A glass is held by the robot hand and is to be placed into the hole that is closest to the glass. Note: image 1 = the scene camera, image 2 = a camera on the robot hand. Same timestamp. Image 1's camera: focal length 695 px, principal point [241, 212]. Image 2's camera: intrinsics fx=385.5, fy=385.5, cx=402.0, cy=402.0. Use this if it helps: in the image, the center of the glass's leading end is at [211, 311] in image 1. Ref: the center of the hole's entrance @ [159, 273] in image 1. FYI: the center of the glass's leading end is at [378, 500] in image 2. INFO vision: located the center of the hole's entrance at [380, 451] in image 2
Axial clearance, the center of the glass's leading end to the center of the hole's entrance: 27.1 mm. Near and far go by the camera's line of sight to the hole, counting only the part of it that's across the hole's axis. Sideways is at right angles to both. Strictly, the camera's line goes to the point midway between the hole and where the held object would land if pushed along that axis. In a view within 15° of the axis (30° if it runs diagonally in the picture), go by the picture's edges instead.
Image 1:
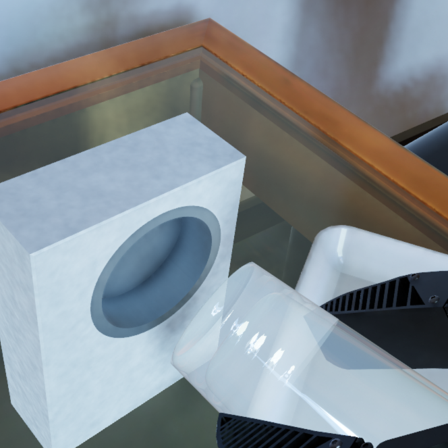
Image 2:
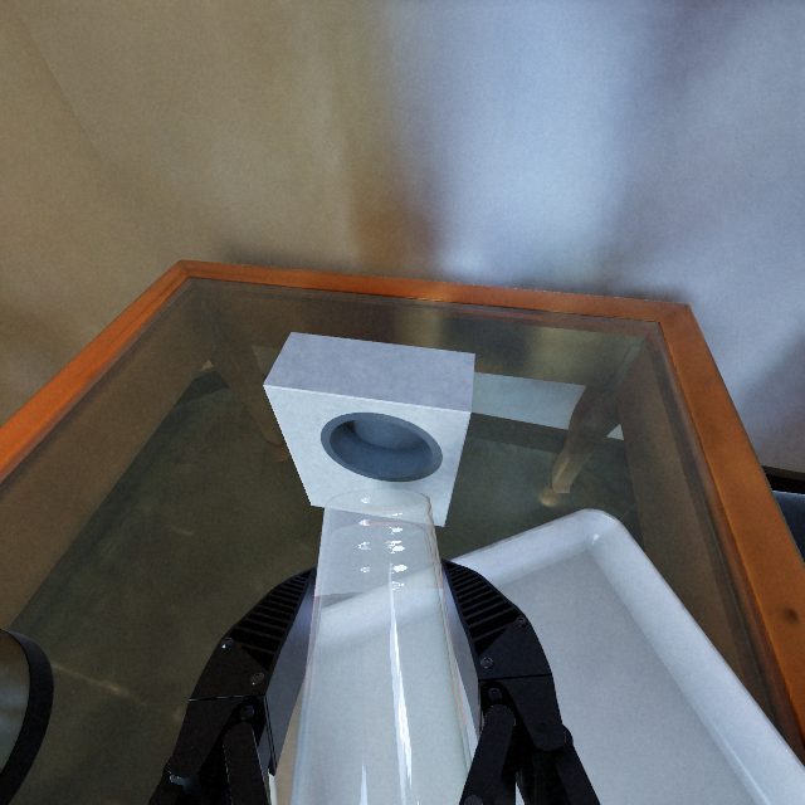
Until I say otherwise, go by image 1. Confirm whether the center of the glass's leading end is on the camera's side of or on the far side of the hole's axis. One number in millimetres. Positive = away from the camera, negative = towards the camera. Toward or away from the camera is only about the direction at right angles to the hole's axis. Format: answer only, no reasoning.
2.4
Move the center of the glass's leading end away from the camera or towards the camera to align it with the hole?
Towards
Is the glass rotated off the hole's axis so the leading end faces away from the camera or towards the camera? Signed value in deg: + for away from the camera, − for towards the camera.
-17
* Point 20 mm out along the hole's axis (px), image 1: [191, 304]
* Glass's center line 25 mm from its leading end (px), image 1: [262, 353]
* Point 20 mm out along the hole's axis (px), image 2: [372, 485]
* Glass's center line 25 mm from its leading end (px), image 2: [379, 557]
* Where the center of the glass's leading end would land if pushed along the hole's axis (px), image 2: [388, 452]
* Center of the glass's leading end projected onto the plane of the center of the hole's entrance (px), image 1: [168, 269]
